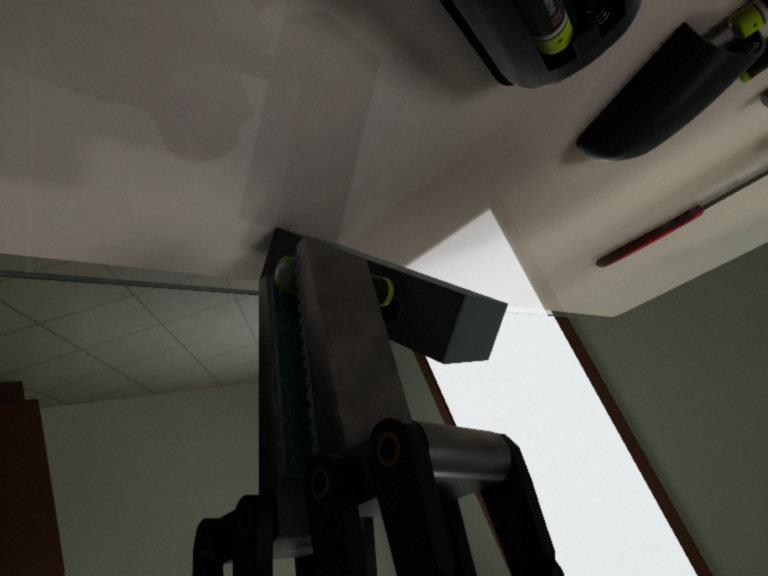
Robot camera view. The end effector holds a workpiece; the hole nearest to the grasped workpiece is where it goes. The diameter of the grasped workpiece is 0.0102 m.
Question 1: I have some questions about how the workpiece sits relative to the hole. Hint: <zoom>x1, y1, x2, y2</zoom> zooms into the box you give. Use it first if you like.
<zoom>330, 250, 450, 370</zoom>
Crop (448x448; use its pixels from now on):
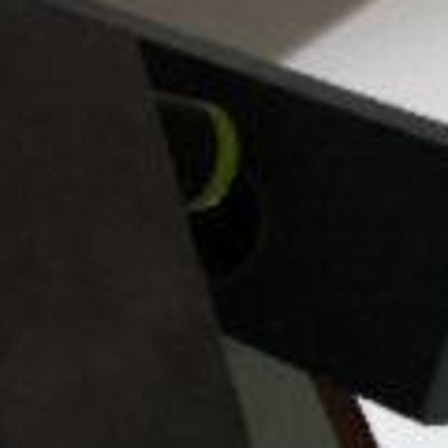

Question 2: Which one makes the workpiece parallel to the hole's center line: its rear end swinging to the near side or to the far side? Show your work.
If it were straight, the workpiece would be seen about 32° from end-on
It's seen about 44° from end-on
Its rear end leans 44 - 32 = 12° to the far side, so its leading end points to the near side
Answer: near side
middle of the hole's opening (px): (211, 222)
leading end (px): (201, 157)
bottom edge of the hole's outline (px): (203, 278)
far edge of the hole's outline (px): (163, 215)
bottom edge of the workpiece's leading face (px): (193, 211)
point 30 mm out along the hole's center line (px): (22, 202)
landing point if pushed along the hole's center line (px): (219, 160)
